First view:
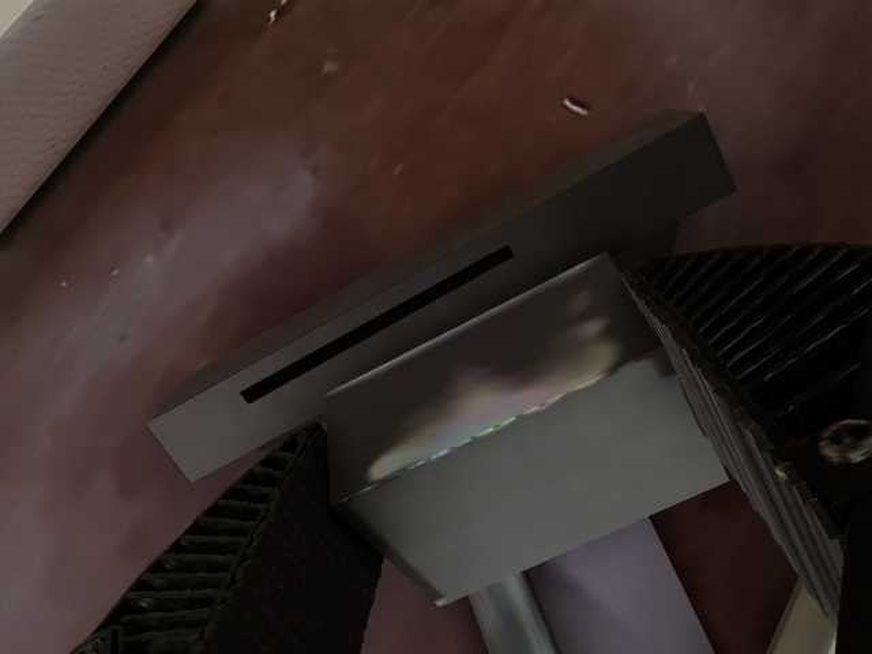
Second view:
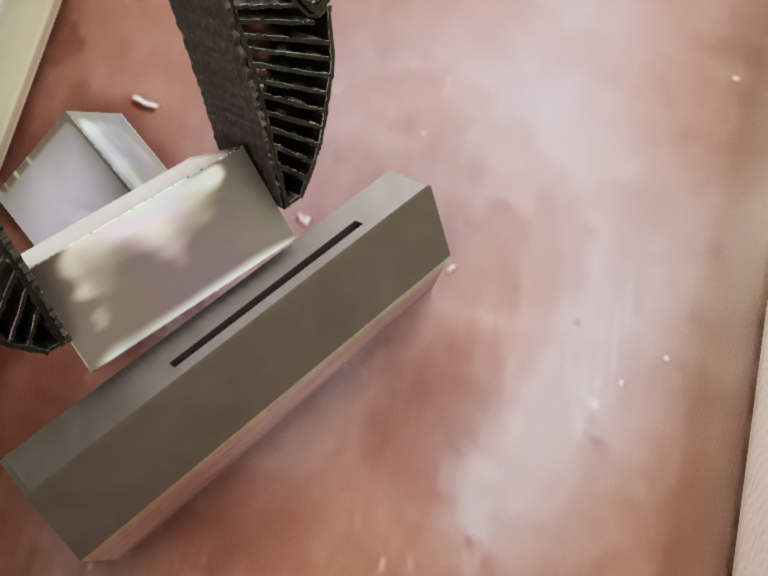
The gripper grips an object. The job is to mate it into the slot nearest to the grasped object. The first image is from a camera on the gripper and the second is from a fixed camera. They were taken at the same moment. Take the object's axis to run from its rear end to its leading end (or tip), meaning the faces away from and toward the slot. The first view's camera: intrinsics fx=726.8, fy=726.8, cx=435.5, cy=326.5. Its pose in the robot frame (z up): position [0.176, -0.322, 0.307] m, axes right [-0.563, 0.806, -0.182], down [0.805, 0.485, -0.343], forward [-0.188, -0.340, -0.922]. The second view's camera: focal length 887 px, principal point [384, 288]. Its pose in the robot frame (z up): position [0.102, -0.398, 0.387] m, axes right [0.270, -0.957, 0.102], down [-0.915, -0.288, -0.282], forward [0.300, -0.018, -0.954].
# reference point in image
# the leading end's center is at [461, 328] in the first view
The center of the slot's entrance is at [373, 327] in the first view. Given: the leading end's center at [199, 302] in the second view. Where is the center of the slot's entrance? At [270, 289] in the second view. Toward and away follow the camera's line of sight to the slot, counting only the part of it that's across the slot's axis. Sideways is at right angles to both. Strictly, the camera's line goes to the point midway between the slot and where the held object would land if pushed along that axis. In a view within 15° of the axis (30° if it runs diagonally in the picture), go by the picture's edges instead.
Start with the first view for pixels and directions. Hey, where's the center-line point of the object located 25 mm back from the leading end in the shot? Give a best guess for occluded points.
[486, 428]
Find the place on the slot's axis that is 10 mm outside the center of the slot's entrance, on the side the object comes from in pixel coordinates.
[369, 345]
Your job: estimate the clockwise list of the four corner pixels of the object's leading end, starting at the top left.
[324, 393], [605, 250], [609, 258], [330, 399]
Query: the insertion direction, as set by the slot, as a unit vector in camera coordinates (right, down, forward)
[-0.01, -0.31, 0.95]
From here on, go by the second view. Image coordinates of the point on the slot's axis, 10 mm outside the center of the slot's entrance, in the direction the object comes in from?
[255, 257]
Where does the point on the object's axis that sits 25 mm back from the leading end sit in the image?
[143, 207]
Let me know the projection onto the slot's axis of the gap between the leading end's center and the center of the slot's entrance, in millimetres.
4.4 mm
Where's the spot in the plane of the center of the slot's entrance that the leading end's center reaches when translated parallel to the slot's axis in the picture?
[206, 315]
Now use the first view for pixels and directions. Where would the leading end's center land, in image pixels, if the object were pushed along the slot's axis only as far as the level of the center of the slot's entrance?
[460, 321]
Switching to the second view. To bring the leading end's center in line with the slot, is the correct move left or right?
right
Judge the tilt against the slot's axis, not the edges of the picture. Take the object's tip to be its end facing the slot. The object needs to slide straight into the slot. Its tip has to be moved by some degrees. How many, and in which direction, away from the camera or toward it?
21 degrees, away from the camera.
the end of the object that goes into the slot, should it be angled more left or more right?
left
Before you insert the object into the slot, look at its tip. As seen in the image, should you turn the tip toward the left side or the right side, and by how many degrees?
The left side, 3 degrees
